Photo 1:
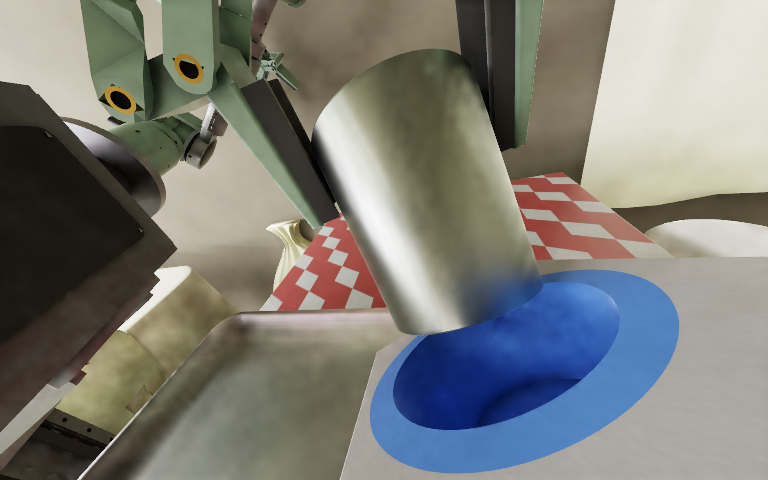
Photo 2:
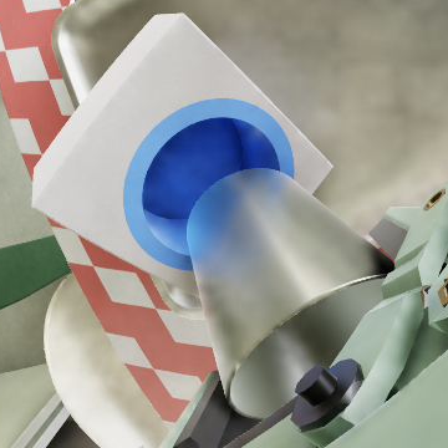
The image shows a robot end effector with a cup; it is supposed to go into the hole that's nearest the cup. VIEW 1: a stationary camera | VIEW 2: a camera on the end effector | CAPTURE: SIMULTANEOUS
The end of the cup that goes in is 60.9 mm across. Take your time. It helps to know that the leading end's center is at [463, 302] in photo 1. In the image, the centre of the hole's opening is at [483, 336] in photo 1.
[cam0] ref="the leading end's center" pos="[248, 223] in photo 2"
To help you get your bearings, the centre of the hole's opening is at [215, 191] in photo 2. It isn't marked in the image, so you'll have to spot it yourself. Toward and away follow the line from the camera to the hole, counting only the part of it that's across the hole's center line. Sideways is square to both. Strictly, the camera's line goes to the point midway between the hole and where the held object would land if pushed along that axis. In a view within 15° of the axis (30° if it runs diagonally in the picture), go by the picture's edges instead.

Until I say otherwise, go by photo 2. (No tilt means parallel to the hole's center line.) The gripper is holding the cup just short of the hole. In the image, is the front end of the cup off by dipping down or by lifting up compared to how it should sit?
up

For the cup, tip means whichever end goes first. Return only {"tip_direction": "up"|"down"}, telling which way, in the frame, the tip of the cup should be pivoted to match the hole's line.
{"tip_direction": "down"}

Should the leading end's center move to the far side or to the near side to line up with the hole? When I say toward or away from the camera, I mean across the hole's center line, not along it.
Near side

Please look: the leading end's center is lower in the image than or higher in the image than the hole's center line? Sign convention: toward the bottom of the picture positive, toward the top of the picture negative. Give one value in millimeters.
0.5
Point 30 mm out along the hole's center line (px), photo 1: [429, 249]
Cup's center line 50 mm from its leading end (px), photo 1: [414, 183]
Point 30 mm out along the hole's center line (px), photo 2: [249, 223]
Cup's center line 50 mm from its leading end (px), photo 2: [298, 304]
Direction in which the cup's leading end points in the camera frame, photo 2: [-0.37, -0.41, 0.83]
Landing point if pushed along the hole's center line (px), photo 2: [241, 217]
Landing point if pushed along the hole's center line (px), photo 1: [472, 317]
